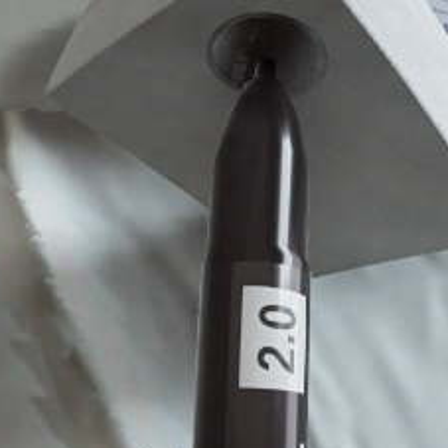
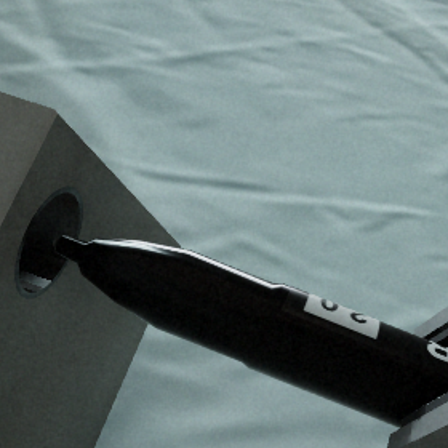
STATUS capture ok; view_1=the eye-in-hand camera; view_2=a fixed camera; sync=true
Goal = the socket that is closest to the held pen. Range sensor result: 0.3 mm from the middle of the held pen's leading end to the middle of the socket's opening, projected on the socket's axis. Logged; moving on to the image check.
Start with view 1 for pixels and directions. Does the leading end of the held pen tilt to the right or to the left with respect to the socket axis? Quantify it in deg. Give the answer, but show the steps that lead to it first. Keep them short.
Leading end at (267, 58)
50 mm back along its center line: (252, 355)
If it were straight, that would be at (212, 335)
The difference has a component of 45.3 px to the right
At about 7.89 px/mm, that's 45.3 / 7.89 = 5.7 mm
Its tail end leans asin(5.7 / 50) = 7° that way, so its leading end points to the left
Answer: 7° left

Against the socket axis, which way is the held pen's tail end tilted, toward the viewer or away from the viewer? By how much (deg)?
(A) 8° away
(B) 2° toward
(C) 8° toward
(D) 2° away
A
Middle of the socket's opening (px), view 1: (267, 58)
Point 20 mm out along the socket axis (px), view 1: (247, 146)
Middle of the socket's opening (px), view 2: (50, 242)
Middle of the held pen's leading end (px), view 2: (52, 241)
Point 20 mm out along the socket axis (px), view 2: (160, 281)
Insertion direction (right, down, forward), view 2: [-0.94, -0.30, 0.14]
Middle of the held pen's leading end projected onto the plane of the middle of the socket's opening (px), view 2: (51, 240)
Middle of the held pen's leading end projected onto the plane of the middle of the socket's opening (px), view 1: (267, 57)

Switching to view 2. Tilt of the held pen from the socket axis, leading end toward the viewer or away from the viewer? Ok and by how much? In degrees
10° toward

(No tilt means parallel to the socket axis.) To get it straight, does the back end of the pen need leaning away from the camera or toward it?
Toward the camera
